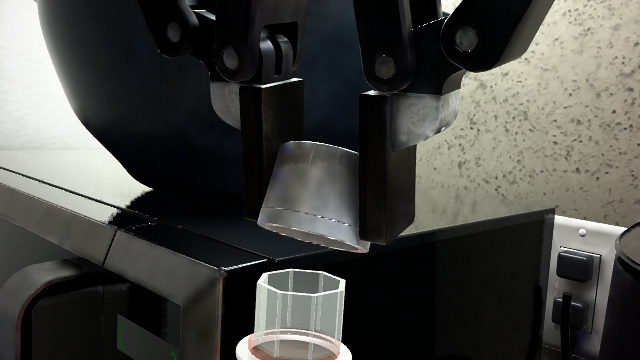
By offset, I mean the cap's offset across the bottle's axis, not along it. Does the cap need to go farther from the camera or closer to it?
Farther from the camera, by 2.3 mm.

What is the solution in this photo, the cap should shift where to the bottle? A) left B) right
A

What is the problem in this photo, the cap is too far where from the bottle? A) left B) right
B

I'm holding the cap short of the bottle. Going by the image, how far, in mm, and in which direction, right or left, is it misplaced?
1.9 mm, right

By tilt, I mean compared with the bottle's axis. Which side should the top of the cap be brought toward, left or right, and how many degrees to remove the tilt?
Left, 11°

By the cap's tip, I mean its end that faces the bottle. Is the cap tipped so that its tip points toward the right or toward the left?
Its tip points toward the left.

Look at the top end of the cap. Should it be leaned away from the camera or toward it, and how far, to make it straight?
Toward the camera, 18 degrees
